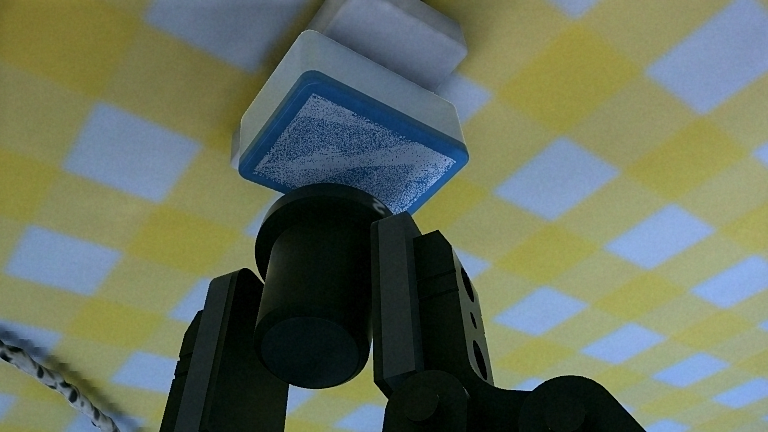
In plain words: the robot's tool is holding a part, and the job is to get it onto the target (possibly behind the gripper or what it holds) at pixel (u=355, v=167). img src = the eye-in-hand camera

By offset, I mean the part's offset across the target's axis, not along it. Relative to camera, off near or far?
Far
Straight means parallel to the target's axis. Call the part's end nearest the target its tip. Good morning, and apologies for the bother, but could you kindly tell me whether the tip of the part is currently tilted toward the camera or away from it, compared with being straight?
Away
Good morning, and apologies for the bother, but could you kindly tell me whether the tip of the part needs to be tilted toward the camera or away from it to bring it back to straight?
Toward
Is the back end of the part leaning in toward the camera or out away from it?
toward
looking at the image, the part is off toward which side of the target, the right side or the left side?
the left side
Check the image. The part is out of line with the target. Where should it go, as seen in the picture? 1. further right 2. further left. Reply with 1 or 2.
1
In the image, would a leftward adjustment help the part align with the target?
No
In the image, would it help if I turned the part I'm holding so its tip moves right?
No
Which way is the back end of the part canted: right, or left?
It's canted left.
